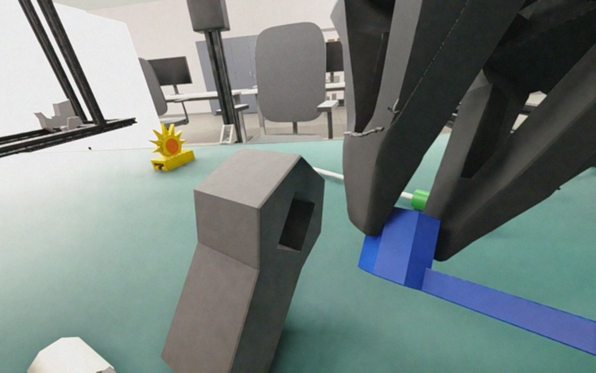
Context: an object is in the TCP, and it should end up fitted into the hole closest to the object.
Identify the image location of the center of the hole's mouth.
(298, 223)

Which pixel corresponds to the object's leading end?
(367, 236)

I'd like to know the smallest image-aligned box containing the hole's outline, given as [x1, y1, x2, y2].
[276, 190, 315, 251]

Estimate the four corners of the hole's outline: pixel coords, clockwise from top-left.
(295, 190), (315, 203), (300, 251), (276, 248)

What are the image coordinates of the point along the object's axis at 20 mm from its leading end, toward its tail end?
(441, 258)

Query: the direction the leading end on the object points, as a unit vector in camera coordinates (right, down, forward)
[-0.85, -0.18, 0.50]

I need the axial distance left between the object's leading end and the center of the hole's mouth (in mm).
24.5

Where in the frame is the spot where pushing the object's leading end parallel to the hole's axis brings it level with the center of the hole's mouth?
(300, 217)

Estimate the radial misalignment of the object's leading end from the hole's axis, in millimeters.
2.4
